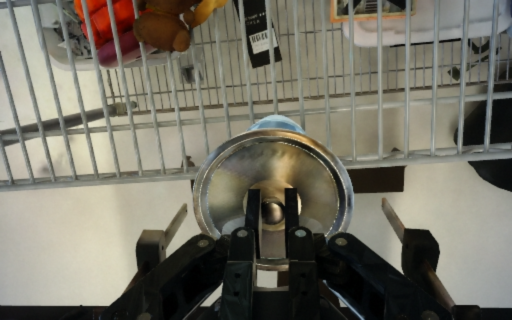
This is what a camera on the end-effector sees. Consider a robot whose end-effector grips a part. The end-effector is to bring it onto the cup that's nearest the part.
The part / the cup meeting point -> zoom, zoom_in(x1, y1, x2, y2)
zoom_in(130, 60, 380, 310)
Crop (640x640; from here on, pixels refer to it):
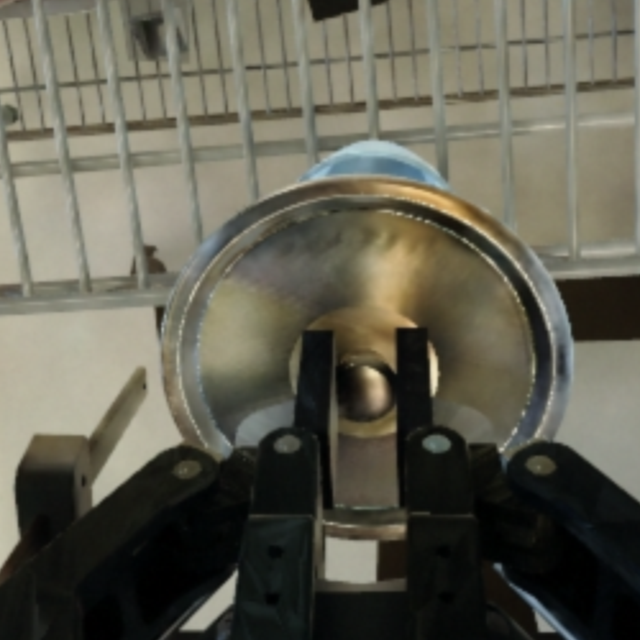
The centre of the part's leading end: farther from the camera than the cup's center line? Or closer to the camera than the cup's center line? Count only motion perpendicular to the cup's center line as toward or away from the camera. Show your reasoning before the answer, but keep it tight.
Leading end at (363, 365), cup at (370, 251)
Gap along the axis ≈ 7.1 mm
Pushed straight on, it lands at (364, 354)
Its miss has a component of 103.2 px farther from the camera
Scale that way ≈ 3.84 px/mm
Offset = 103.2 / 3.84 = 26.9 mm
=> Farther
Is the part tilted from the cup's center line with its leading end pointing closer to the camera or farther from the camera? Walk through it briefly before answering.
If it were straight, the part would be seen about 22° from end-on
It's seen about 27° from end-on
Its back end leans 27 - 22 = 5° farther from the camera, so its leading end points closer to the camera
=> Closer
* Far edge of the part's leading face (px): (348, 511)
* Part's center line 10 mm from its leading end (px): (362, 385)
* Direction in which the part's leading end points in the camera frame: [0.06, -0.35, 0.93]
